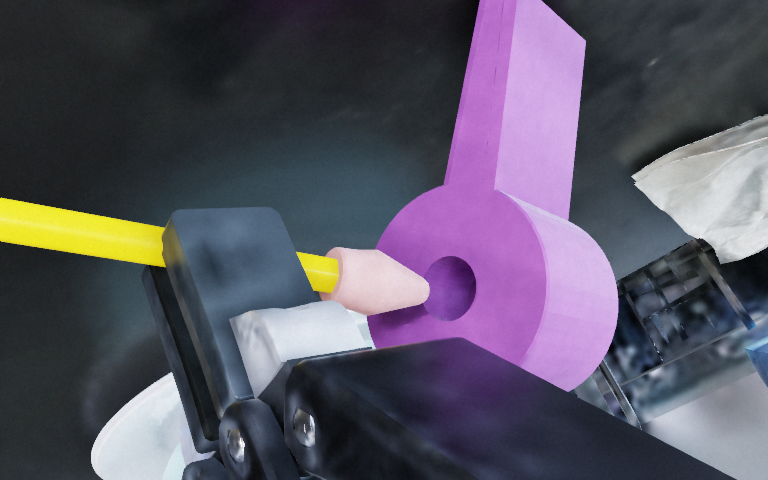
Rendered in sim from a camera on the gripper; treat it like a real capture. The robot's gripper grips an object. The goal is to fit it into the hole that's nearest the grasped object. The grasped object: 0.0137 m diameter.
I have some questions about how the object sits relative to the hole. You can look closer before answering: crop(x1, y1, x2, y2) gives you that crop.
crop(310, 140, 600, 430)
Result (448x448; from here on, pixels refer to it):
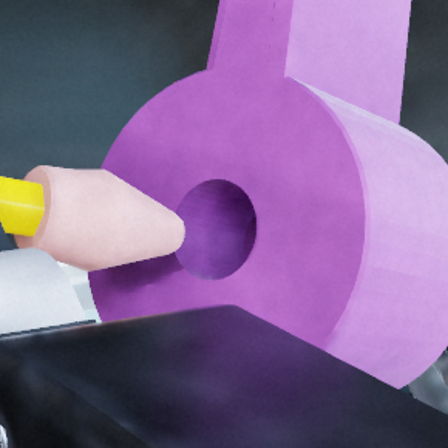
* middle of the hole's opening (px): (213, 229)
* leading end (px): (174, 233)
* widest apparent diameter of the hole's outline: 102 px
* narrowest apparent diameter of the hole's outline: 84 px
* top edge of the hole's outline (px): (223, 179)
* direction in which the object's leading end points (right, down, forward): [0.86, 0.17, 0.48]
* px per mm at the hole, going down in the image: 6.9
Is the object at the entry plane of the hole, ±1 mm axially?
no
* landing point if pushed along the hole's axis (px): (214, 241)
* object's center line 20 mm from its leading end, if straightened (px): (82, 214)
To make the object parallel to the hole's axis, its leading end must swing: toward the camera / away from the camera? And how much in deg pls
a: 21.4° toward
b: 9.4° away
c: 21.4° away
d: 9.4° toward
c
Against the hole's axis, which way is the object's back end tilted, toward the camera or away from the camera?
away
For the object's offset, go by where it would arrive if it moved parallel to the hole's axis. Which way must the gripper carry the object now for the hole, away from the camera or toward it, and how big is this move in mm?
Away from the camera, 0.6 mm.
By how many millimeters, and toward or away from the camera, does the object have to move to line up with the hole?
0.6 mm away from the camera.
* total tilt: 21.5°
